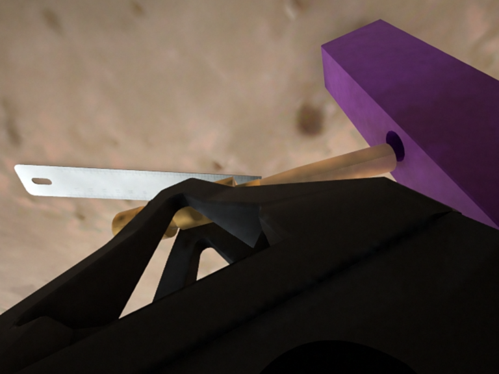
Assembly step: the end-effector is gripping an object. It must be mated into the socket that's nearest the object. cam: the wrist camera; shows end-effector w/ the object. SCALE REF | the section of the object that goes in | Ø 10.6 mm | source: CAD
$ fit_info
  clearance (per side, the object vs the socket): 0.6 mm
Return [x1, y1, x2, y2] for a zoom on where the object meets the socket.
[270, 30, 440, 200]
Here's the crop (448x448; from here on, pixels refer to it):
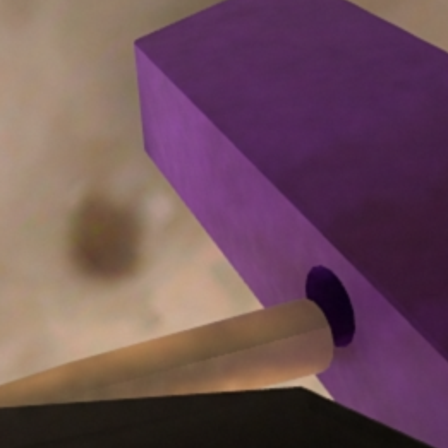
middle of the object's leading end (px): (309, 335)
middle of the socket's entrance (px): (328, 306)
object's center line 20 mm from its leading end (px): (165, 374)
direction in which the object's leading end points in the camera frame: [0.96, -0.26, -0.10]
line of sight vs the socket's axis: 66°
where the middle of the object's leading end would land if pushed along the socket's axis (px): (335, 327)
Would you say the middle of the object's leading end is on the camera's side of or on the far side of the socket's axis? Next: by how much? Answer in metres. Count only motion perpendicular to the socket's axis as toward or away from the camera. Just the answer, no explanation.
0.0003 m to the far side
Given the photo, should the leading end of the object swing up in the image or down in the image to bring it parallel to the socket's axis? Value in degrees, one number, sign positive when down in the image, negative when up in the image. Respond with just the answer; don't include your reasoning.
-3
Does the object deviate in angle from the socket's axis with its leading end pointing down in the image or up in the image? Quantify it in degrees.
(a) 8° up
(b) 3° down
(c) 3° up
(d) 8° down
b
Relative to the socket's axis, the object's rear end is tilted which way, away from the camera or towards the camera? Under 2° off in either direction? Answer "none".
towards
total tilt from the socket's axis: 6°
